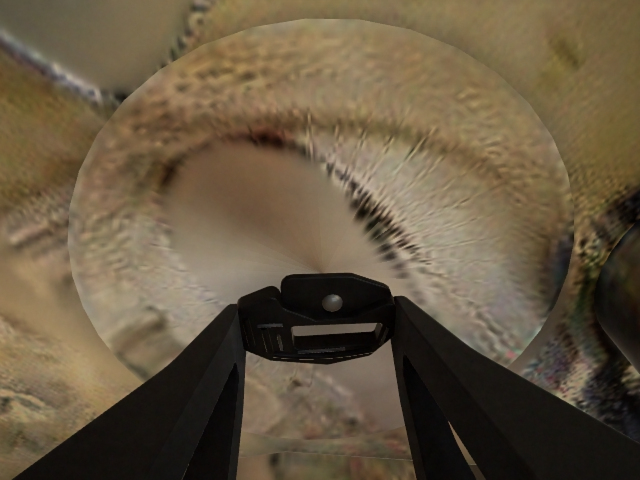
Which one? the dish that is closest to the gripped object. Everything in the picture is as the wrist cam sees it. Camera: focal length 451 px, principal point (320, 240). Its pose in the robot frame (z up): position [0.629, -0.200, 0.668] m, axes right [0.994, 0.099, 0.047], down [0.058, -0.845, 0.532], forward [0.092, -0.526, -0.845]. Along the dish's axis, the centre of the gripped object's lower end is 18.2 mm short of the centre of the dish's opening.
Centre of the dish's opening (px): (321, 289)
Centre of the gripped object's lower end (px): (317, 314)
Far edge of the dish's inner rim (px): (330, 429)
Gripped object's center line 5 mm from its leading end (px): (318, 327)
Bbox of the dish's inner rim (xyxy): [84, 46, 547, 429]
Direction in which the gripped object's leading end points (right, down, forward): [-0.05, -0.54, 0.84]
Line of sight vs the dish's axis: 39°
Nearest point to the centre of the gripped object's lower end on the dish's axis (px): (324, 332)
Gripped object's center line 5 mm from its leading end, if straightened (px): (318, 327)
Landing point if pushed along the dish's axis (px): (314, 272)
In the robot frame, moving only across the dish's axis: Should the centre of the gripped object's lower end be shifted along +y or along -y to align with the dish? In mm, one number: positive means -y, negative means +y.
6.2
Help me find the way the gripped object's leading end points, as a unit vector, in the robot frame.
[0.00, 0.00, -1.00]
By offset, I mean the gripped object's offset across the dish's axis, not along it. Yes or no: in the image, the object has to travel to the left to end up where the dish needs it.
No
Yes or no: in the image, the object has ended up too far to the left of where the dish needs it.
Yes
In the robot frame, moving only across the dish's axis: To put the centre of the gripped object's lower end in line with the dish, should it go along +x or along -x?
+x
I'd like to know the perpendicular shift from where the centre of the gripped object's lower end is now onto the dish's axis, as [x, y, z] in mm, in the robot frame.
[2.5, -6.2, 0.0]
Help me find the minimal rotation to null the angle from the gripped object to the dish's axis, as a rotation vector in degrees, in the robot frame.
[0, 0, 0]
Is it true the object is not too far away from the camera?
Yes
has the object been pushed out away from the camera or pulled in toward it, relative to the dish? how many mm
pulled in toward the camera, 6.5 mm
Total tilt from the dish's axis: 0°
